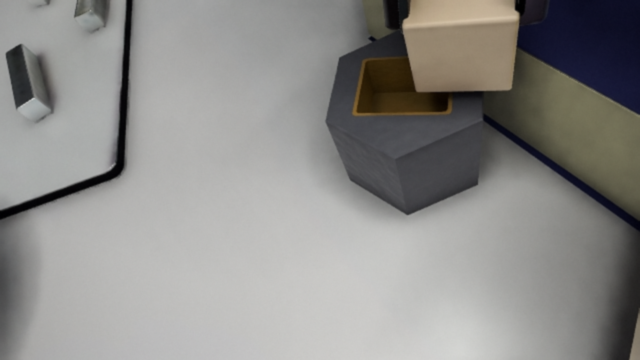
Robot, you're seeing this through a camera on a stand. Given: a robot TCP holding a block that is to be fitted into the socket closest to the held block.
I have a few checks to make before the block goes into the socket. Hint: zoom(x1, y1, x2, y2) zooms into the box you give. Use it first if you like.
zoom(300, 0, 630, 330)
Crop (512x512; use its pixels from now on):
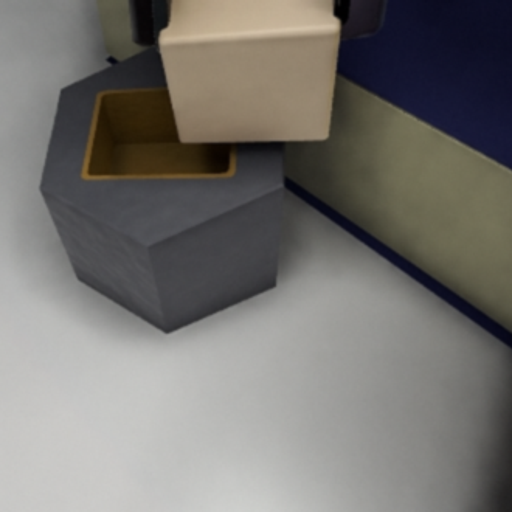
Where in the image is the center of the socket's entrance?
[161, 130]
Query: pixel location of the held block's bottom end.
[253, 97]
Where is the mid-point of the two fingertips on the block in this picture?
[250, 16]
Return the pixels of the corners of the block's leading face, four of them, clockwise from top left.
[188, 57], [328, 49], [328, 142], [179, 145]
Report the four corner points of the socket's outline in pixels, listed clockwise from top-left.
[101, 93], [234, 86], [229, 173], [86, 175]
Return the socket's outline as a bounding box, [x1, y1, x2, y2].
[86, 86, 234, 175]
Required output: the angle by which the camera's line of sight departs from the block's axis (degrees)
38
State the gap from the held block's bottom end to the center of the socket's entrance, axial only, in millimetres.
6
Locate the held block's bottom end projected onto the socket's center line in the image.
[158, 111]
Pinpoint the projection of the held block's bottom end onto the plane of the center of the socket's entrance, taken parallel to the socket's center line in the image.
[253, 118]
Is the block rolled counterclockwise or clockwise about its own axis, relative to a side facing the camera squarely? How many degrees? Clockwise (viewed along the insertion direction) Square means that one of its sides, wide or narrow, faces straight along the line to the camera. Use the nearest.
2° clockwise
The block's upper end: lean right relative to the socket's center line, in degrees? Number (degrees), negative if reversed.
-1
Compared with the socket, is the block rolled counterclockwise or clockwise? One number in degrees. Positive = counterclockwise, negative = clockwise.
0
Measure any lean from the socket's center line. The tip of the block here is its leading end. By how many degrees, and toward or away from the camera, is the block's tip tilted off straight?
6 degrees, away from the camera.
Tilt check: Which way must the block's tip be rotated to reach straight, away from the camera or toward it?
The tip must be rotated 6° toward the camera.
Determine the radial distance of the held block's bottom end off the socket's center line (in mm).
19
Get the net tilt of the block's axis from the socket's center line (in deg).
6
